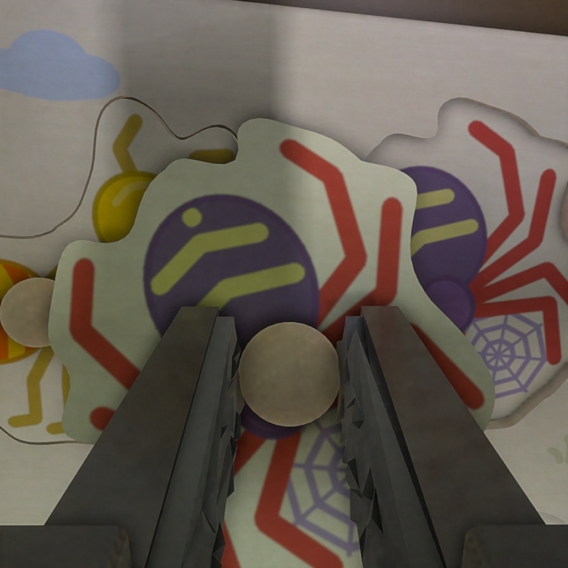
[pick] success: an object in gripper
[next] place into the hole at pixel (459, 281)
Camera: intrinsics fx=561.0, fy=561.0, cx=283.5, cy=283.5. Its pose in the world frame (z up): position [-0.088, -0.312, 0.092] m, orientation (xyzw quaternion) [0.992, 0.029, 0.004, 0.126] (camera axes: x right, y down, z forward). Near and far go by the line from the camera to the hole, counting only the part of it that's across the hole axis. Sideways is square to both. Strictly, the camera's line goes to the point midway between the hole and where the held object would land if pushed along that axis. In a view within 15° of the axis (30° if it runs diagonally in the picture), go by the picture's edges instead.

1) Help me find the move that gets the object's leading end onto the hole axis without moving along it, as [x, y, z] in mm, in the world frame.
[34.7, 4.2, 0.0]

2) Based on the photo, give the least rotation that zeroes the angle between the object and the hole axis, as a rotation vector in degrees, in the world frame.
[23, 1, 0]

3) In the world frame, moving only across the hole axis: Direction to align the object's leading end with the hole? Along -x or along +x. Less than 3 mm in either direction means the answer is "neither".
+x

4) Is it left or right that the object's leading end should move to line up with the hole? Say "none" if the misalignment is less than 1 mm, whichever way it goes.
Right

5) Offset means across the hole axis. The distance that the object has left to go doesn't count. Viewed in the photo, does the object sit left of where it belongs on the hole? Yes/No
Yes

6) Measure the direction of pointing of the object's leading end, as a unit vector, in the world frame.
[0.02, -0.40, -0.92]

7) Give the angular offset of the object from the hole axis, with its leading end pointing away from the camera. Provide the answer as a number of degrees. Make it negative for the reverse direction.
20

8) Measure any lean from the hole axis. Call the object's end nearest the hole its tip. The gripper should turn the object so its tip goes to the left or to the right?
So the tip goes to the right.

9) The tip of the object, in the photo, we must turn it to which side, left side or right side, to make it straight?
right

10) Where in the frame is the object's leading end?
[276, 346]

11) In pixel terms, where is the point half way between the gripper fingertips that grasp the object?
[289, 369]

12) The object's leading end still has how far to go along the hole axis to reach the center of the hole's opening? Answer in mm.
29.4 mm

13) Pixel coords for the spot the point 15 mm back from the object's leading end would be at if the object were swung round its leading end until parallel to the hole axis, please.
[274, 392]

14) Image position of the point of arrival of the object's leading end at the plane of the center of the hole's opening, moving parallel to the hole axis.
[277, 292]

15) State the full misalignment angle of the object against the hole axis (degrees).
23 deg
